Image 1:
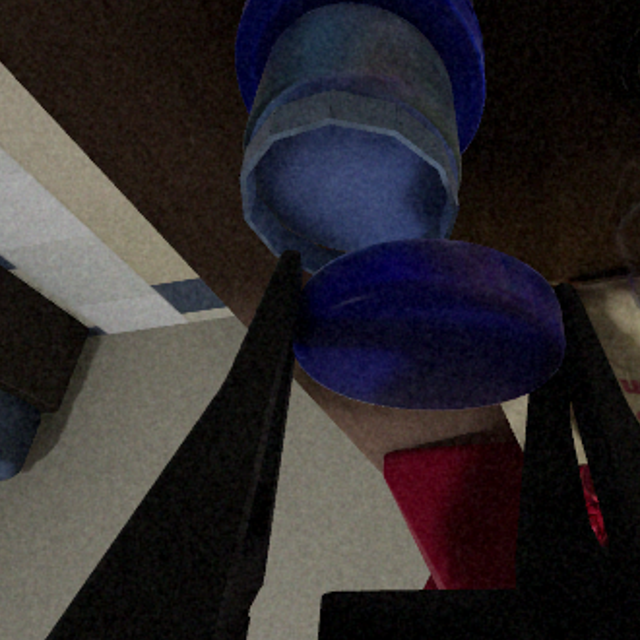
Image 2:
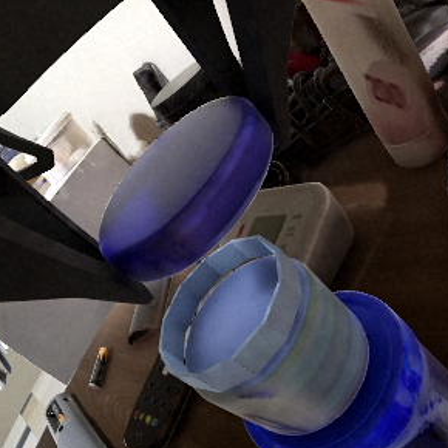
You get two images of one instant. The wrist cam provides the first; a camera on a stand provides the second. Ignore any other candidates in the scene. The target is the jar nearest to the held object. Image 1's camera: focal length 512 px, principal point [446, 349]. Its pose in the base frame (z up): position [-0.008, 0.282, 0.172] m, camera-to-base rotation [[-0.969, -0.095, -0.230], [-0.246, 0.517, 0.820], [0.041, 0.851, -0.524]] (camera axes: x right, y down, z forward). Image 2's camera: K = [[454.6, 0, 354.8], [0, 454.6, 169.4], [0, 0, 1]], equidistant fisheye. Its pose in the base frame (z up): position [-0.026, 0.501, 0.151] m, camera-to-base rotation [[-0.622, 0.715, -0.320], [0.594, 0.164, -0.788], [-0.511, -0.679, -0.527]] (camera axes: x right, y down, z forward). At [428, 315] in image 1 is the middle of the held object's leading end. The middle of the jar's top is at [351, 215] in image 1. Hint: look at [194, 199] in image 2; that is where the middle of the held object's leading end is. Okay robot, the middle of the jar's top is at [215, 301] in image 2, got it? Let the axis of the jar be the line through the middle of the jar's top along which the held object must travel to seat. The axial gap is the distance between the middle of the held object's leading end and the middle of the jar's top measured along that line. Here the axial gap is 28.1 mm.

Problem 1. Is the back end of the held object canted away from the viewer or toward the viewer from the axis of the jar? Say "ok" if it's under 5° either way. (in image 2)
ok
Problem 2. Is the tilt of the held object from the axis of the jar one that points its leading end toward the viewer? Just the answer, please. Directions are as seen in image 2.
No
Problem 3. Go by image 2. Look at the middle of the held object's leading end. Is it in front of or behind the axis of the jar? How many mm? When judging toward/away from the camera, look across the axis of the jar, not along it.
In front, 1 mm
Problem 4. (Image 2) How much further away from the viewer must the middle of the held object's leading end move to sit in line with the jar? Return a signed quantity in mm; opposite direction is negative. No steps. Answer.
1
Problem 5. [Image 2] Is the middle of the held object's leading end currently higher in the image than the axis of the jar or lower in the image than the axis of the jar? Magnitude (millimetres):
Higher, 19 mm
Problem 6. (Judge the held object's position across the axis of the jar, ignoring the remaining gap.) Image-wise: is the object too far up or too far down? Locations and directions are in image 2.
Too far up
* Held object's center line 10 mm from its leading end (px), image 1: [428, 354]
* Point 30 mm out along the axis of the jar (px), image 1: [344, 312]
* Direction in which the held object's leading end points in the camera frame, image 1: [-0.02, -0.88, 0.47]
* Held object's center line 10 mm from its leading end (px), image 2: [171, 176]
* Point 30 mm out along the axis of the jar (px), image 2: [145, 244]
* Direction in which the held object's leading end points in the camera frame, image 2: [0.48, 0.66, 0.58]
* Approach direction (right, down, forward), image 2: [0.51, 0.68, 0.53]
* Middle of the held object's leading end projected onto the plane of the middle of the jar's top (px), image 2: [255, 257]
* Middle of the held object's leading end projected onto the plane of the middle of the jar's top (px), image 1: [426, 228]
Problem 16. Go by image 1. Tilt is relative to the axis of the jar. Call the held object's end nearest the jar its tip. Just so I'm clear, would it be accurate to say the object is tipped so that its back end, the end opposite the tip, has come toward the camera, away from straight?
No
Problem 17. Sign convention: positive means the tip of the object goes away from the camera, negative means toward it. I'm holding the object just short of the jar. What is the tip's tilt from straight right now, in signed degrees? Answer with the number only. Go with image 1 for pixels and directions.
-4
